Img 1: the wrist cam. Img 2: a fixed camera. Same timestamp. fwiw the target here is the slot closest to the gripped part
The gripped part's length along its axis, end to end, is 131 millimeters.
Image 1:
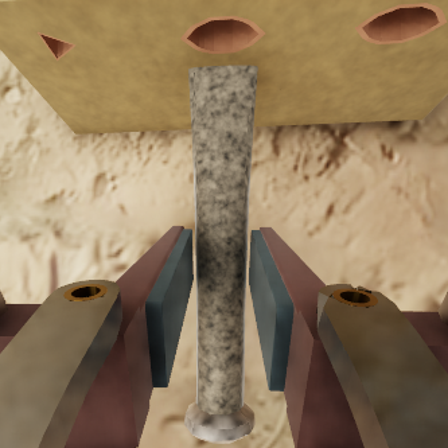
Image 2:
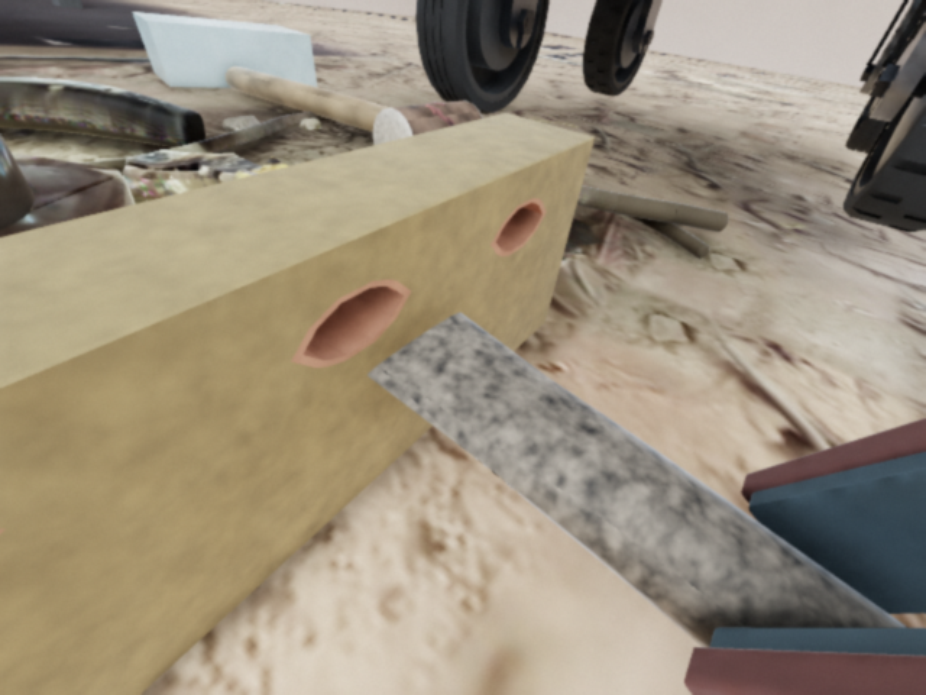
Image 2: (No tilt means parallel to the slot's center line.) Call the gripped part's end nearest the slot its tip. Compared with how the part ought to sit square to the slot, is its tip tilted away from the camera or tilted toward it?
Toward it
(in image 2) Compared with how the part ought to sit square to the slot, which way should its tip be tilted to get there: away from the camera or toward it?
Away from the camera
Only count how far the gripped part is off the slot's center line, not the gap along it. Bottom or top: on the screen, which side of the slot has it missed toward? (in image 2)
top
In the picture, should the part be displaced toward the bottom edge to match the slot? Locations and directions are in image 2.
Yes
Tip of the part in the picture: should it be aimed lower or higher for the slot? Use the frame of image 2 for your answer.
lower
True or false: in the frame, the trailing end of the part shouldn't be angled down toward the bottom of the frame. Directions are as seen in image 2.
True
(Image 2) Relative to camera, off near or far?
Near
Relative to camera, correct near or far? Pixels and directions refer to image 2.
Far
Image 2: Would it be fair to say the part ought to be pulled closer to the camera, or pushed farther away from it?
pushed
